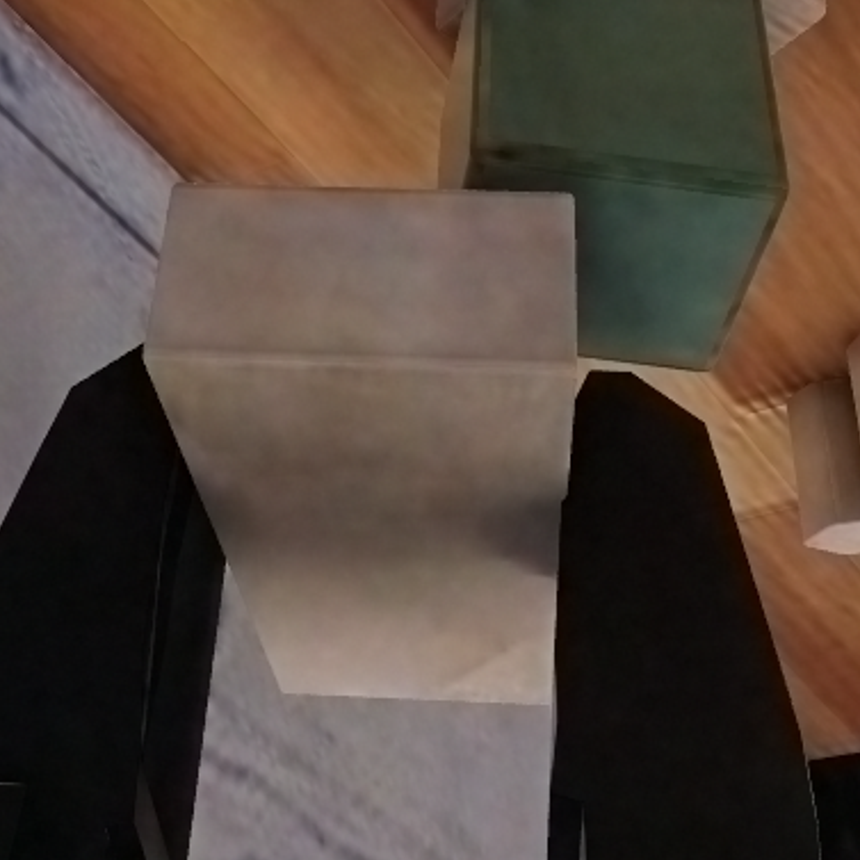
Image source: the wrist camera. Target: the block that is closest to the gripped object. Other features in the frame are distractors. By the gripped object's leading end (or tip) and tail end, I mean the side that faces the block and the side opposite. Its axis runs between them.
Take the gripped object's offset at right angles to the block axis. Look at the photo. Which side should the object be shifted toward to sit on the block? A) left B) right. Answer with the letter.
B
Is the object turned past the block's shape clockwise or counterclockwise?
counterclockwise
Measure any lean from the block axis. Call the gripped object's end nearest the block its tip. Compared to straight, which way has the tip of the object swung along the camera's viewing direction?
Toward the camera
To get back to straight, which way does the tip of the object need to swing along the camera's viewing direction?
Away from the camera
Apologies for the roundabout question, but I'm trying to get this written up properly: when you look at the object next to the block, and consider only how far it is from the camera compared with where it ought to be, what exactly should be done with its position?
Move it closer to the camera
